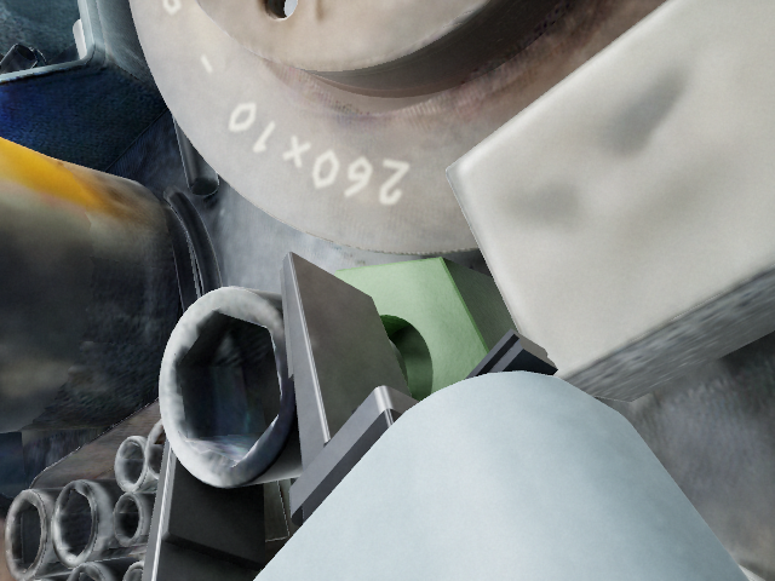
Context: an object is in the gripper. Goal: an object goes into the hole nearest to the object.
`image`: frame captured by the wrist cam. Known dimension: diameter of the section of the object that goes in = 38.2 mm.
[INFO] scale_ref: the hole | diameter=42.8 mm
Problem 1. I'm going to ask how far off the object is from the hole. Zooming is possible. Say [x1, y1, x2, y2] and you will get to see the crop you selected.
[90, 171, 500, 581]
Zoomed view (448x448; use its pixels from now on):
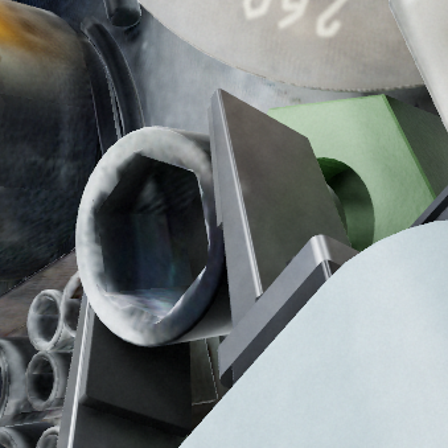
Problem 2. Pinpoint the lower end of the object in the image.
x=297, y=233
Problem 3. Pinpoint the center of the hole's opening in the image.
x=316, y=225
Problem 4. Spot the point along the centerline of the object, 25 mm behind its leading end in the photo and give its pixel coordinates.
x=246, y=233
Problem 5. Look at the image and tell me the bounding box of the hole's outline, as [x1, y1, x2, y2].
[264, 157, 374, 295]
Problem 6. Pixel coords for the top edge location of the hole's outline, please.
x=324, y=157
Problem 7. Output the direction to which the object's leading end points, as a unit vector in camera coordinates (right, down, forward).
[0.55, 0.11, 0.83]
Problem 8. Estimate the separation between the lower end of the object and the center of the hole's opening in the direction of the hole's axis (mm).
2
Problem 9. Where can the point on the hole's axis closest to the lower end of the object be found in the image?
x=312, y=224
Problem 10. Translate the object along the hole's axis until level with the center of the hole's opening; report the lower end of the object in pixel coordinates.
x=301, y=234
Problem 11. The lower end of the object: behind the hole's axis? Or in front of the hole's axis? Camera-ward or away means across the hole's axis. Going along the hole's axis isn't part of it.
behind
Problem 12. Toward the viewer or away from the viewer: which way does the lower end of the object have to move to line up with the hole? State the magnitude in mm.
5 mm toward
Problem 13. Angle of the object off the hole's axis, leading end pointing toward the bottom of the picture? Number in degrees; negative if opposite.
-4
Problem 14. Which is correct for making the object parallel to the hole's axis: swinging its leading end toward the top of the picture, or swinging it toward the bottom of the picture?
down
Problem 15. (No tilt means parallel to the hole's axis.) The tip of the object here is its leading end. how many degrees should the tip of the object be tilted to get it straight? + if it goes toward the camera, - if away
+3°
